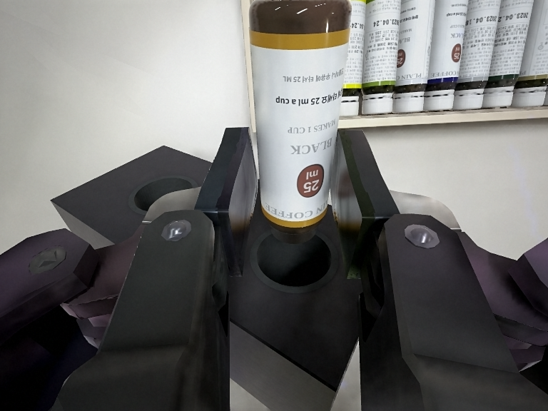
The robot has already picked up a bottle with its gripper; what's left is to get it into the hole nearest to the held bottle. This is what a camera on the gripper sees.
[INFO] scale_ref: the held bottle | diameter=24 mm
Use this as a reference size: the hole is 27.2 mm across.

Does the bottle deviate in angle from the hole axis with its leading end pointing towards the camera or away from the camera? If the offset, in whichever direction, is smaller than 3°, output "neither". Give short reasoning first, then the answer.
If it were straight, the bottle would be seen about 47° from end-on
It's seen about 46° from end-on
Its back end leans 47 - 46 = 1° towards the camera, so its leading end points away from the camera
Answer: neither
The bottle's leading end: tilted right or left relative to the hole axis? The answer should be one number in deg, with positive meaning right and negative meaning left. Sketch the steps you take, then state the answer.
Leading end at (293, 226)
50 mm back along its center line: (297, 96)
If it were straight, that would be at (298, 95)
The difference has a component of 1.7 px left
At about 3.62 px/mm, that's 1.7 / 3.62 = 0.5 mm
Its back end leans asin(0.5 / 50) = 1° that way, so its leading end points right
Answer: 1
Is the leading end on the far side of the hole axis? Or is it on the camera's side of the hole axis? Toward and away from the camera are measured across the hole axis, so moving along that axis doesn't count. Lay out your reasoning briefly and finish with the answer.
Leading end at (293, 226), hole at (293, 254)
Gap along the axis ≈ 2.7 mm
Pushed straight in, it lands at (293, 231)
Its miss has a component of 22.8 px away from the camera
Scale that way ≈ 1.92 px/mm
Offset = 22.8 / 1.92 = 11.9 mm
Answer: far side
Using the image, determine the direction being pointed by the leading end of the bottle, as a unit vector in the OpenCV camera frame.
[0.03, 0.77, 0.64]
